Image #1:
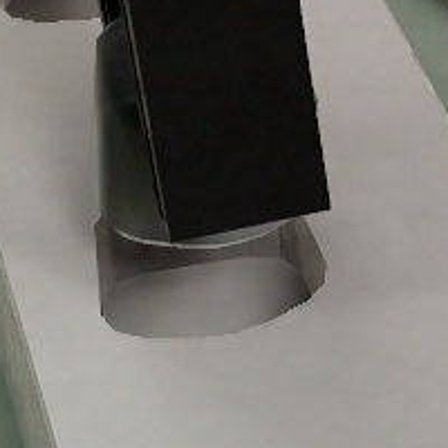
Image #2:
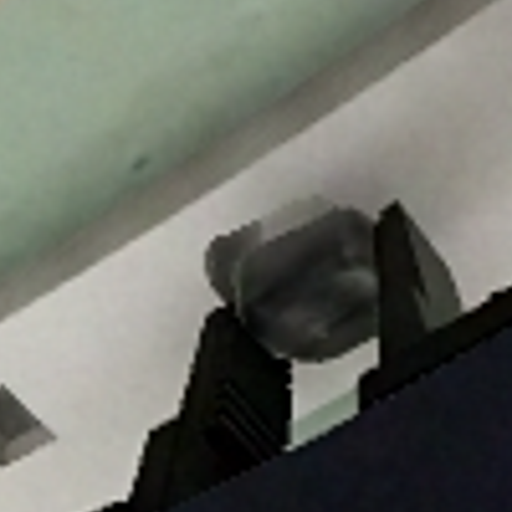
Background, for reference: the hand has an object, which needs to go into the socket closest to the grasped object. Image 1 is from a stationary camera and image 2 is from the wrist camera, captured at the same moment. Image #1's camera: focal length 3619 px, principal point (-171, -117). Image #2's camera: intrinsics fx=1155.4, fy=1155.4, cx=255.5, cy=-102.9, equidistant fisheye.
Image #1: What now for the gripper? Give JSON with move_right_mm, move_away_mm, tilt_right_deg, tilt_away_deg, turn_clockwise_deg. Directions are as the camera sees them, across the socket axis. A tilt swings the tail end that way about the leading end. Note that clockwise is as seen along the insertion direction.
{"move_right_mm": 0.5, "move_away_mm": -5.6, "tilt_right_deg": -8, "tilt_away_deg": -2, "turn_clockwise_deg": 0}
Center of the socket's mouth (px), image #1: (203, 260)
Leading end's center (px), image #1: (191, 192)
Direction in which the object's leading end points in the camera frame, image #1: [-0.02, 0.92, 0.40]
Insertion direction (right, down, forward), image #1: [0.12, 0.90, 0.42]
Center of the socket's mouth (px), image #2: (287, 264)
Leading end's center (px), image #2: (315, 263)
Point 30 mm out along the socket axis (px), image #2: (286, 365)
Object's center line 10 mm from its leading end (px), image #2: (321, 300)
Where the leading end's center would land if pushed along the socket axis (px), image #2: (314, 249)
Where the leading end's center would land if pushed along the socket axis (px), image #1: (195, 231)
